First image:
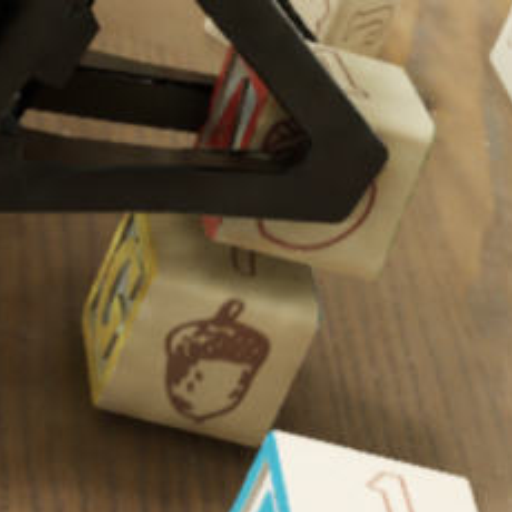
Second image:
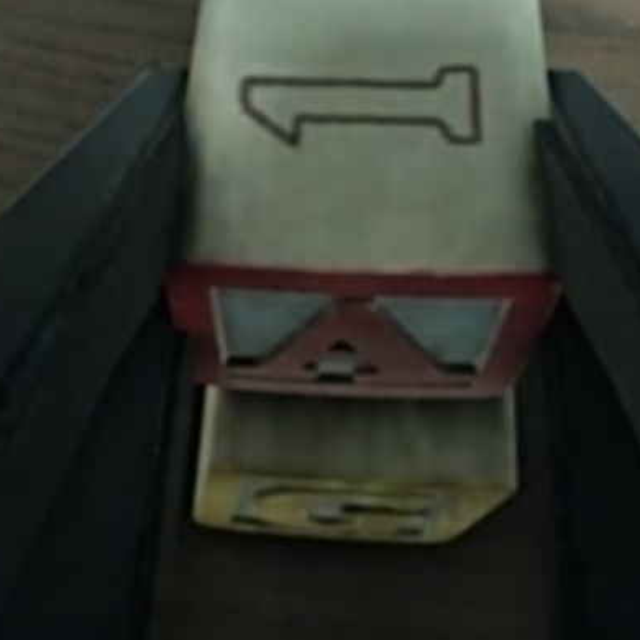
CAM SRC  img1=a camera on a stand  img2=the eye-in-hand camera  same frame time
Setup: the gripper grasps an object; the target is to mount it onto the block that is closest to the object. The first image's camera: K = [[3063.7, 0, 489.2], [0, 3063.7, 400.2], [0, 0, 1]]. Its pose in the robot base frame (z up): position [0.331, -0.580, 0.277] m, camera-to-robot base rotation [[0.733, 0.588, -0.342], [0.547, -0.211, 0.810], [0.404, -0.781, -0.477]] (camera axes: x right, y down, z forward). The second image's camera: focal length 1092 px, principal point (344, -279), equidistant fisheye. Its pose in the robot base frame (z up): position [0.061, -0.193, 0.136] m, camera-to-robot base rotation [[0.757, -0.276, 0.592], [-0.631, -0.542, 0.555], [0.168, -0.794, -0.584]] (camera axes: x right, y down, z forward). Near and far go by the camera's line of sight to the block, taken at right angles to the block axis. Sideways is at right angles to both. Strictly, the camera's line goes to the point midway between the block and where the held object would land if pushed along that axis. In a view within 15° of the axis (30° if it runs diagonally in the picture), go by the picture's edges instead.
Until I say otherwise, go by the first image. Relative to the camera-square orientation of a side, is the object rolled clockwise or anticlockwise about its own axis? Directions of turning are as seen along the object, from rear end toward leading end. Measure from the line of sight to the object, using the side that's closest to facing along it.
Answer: anticlockwise
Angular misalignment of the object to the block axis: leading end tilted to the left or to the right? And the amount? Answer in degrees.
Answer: right, 3 degrees
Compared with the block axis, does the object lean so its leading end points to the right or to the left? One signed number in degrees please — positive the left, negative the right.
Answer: -3
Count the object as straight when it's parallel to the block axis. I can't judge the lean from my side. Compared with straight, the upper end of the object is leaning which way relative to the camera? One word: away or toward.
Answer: away
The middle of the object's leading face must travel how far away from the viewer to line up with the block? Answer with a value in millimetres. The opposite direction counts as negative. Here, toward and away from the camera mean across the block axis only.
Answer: -5.3
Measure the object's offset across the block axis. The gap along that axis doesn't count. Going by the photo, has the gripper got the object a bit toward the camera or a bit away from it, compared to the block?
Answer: A bit away from the camera, 5.3 mm.
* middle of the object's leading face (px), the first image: (278, 228)
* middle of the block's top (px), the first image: (230, 245)
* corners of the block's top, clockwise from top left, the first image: (138, 177), (302, 223), (325, 315), (154, 269)
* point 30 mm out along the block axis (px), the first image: (296, 100)
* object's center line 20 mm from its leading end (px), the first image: (317, 125)
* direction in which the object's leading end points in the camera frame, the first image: [-0.36, 0.85, 0.37]
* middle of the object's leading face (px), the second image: (354, 259)
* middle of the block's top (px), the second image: (373, 342)
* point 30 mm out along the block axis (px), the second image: (445, 210)
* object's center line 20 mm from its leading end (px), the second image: (364, 164)
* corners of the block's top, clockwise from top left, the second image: (242, 198), (506, 224), (518, 489), (214, 470)
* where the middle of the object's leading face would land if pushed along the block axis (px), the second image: (347, 275)
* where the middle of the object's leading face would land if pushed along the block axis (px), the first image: (269, 247)
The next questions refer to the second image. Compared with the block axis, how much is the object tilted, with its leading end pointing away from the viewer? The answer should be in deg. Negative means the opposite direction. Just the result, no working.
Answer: +4
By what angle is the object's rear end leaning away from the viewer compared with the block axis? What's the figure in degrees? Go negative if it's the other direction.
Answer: -4
